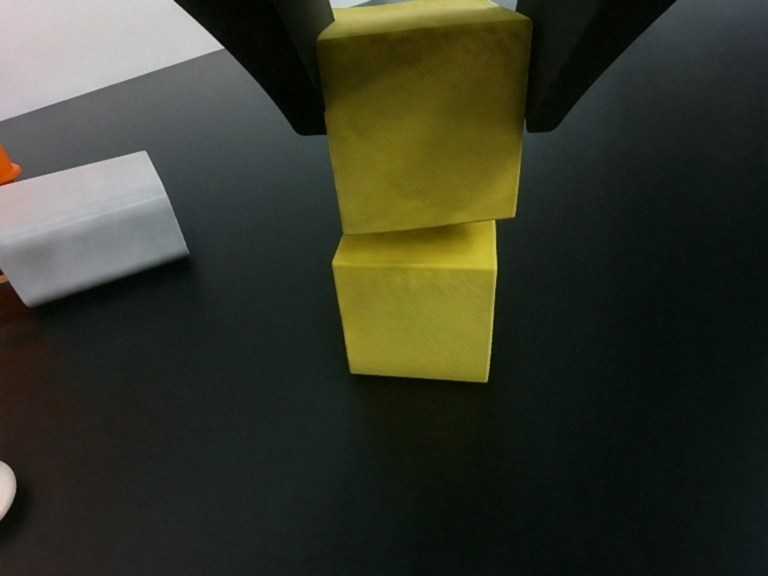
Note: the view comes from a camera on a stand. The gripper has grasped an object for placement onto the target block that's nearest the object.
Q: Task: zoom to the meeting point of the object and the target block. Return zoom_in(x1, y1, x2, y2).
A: zoom_in(190, 0, 610, 420)
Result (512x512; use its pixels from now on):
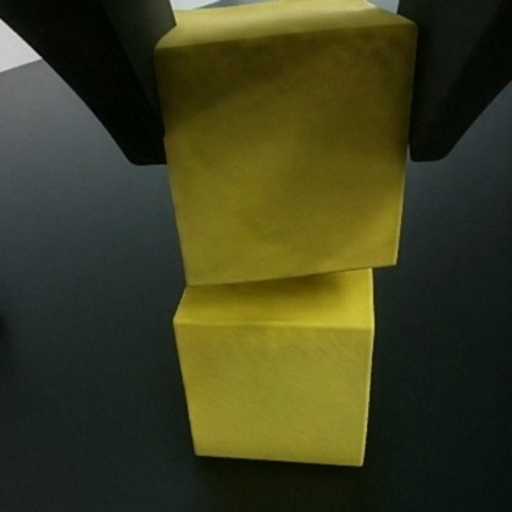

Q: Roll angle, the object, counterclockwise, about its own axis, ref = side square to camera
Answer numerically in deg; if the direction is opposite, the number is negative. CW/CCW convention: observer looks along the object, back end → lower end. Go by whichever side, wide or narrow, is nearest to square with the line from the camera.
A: 7

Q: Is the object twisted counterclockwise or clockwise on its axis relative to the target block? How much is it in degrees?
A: Counterclockwise, 14°

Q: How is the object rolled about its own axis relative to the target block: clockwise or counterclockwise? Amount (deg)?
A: Counterclockwise, 14°

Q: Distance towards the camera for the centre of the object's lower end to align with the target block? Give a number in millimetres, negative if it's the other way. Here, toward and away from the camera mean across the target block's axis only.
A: 0

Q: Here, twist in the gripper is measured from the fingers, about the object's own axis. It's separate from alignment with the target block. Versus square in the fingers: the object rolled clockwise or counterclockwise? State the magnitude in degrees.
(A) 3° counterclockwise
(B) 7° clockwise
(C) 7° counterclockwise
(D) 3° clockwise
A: C

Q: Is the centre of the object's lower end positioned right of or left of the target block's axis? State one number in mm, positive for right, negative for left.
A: 0

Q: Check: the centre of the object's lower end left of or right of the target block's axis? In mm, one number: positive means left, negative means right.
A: 0

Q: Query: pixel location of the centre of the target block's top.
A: x=279, y=270

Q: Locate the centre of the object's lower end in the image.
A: x=278, y=231

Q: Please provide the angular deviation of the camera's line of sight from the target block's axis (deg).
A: 60°

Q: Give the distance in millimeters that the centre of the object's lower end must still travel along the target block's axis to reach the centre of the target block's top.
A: 8 mm

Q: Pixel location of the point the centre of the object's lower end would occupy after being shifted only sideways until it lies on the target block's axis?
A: x=277, y=230

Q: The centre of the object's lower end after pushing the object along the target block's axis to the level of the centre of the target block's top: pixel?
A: x=279, y=271
